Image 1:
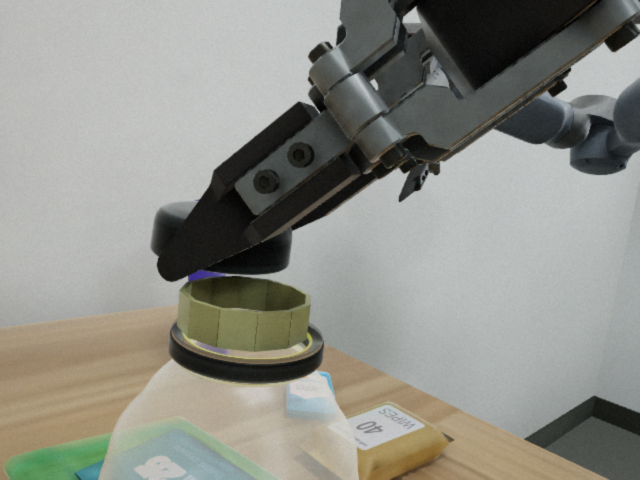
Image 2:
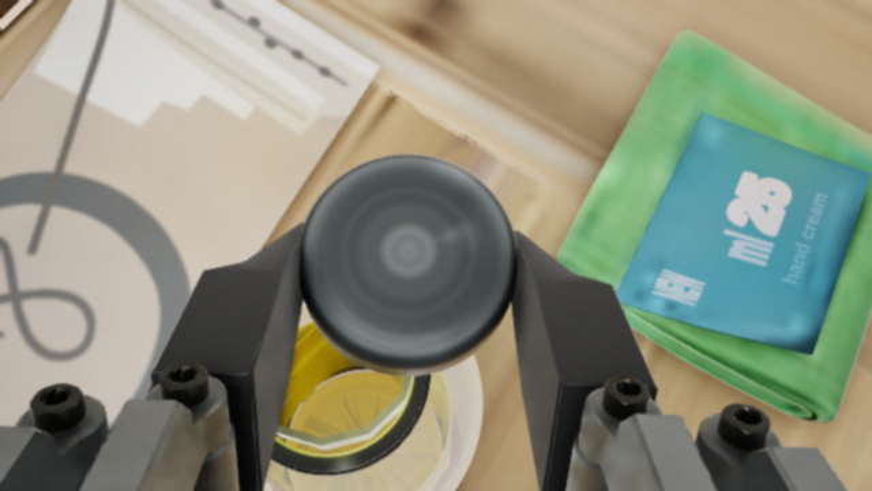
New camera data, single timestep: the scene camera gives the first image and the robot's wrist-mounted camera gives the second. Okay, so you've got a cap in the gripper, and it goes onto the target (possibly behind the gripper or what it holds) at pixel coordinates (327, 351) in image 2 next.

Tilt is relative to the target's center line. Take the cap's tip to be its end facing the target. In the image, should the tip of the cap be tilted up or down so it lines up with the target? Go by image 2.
down
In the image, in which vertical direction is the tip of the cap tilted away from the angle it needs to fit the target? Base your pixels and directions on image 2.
Up
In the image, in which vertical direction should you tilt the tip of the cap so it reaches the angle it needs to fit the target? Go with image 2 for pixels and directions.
Down
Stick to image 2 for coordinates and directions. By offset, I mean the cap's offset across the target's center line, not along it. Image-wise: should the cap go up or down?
Down
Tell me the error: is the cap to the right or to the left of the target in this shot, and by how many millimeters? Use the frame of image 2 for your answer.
To the right, 15.2 millimeters
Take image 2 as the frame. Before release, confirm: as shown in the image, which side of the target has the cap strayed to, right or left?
Right
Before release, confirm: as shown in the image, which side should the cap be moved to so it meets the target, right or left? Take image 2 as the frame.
Left
